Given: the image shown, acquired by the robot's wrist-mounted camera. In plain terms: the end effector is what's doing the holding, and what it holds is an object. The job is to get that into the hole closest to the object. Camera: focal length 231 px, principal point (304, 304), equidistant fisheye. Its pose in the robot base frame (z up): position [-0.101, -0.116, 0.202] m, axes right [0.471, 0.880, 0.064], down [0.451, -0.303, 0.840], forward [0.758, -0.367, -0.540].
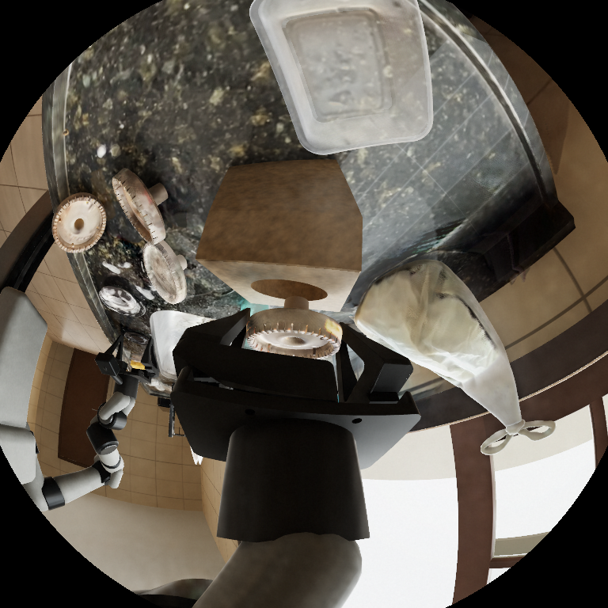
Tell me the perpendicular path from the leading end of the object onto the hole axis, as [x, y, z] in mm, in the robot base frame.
[-4.7, -5.4, -0.7]

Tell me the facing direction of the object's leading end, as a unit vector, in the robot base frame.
[0.01, 0.14, -0.99]

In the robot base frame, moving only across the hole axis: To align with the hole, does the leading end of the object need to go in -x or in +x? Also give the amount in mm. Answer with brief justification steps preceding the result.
Move right ≈ -7.1 mm, along [0.56, 0.81, 0.14]
Move away from the camera ≈ -0.9 mm, along [0.79, -0.48, -0.37]
x: -7.1 × 0.56 + -0.9 × 0.79 = -4.7 mm
So: -x, 4.7 mm

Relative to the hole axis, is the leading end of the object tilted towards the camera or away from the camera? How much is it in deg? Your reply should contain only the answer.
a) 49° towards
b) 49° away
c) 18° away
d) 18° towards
c

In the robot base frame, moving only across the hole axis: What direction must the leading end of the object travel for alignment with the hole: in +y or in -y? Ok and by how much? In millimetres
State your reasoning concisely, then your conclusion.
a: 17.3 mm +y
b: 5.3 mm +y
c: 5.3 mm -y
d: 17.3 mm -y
Move right ≈ -7.1 mm, along [0.56, 0.81, 0.14]
Move away from the camera ≈ -0.9 mm, along [0.79, -0.48, -0.37]
y: -7.1 × 0.81 + -0.9 × -0.48 = -5.3 mm
So: c

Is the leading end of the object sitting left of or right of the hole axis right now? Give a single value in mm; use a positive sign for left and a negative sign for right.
-7.1

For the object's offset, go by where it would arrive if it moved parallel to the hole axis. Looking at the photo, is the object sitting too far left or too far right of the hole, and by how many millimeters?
Too far right, 7.1 mm

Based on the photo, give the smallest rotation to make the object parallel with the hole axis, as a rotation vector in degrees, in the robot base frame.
[11, 14, 2]

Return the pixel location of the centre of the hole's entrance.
(288, 291)

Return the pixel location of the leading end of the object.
(296, 301)

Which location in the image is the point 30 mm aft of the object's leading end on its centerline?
(293, 337)

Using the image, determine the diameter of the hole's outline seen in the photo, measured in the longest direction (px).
78 px

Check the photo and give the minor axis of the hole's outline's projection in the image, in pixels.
19 px

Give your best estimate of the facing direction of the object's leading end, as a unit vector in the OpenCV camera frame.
[0.06, -0.87, 0.49]

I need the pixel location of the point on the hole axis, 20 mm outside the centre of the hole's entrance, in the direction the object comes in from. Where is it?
(285, 316)

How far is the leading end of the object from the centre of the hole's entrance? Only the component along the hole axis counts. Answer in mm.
7.2 mm

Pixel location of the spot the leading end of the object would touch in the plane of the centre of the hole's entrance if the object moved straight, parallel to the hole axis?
(297, 293)

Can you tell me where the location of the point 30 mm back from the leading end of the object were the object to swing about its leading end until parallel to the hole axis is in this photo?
(292, 340)
